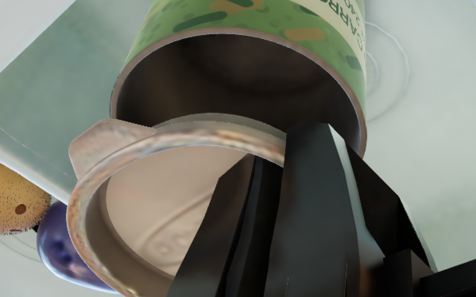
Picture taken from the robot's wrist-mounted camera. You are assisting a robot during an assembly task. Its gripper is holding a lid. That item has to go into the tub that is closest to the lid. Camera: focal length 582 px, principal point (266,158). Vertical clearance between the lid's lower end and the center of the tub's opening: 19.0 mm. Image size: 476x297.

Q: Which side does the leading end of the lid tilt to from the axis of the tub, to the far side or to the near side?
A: Far side
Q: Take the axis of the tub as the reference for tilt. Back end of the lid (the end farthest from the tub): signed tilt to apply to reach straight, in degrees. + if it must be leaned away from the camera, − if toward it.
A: 4°
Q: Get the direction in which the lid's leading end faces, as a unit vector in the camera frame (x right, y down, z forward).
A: [0.11, -0.66, 0.74]
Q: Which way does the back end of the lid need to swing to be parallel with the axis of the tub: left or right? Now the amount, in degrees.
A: Right, 1°
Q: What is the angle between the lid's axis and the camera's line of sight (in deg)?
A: 48°
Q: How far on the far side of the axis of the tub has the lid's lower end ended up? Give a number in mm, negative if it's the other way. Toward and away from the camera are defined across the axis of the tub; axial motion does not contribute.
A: 5.6
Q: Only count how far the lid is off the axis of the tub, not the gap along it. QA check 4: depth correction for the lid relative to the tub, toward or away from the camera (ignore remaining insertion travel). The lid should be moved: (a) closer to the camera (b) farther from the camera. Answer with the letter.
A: a
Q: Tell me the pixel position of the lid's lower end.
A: (219,211)
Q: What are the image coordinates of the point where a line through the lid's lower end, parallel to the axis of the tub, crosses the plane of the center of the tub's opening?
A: (231,153)
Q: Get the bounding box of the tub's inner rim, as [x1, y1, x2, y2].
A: [117, 35, 359, 214]
